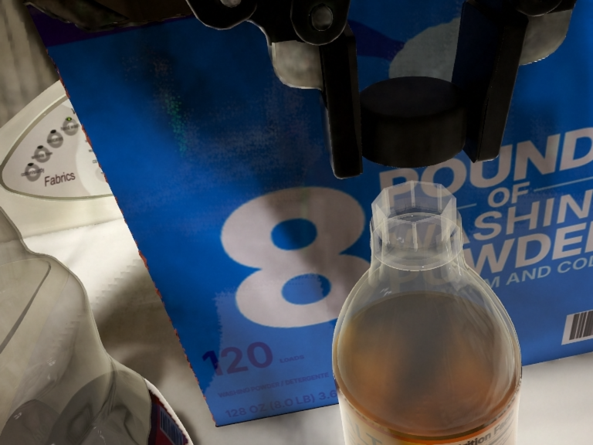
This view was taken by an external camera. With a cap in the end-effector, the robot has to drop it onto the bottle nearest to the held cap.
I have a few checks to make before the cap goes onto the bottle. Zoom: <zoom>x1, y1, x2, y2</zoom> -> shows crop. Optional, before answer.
<zoom>290, 50, 500, 260</zoom>
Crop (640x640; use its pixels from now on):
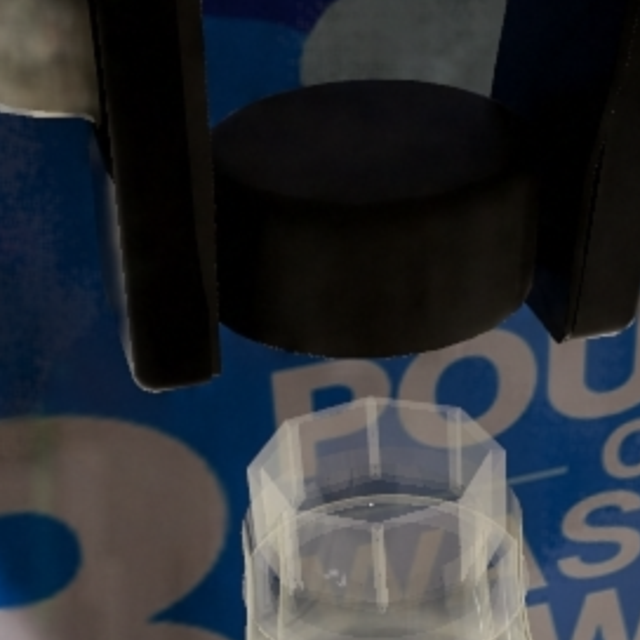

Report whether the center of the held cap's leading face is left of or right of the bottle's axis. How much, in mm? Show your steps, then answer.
Leading end at (359, 275), bottle at (372, 458)
Gap along the axis ≈ 19.8 mm
Pushed straight on, it lands at (369, 457)
Its miss has a component of 2.7 px left
Scale that way ≈ 10.44 px/mm
Offset = 2.7 / 10.44 = 0.3 mm
Answer: left, 0.3 mm

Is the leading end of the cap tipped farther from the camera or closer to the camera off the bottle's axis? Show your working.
Leading end at (359, 275)
10 mm back along its center line: (362, 172)
If it were straight, that would be at (353, 171)
The difference has a component of 1.8 px closer to the camera
At about 4.42 px/mm, that's 1.8 / 4.42 = 0.4 mm
Its back end leans asin(0.4 / 10) = 2° that way, so its leading end points farther from the camera
Answer: farther
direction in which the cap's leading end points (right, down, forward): [0.11, 0.79, 0.60]
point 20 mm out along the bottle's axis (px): (362, 273)
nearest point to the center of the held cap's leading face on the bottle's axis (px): (362, 276)
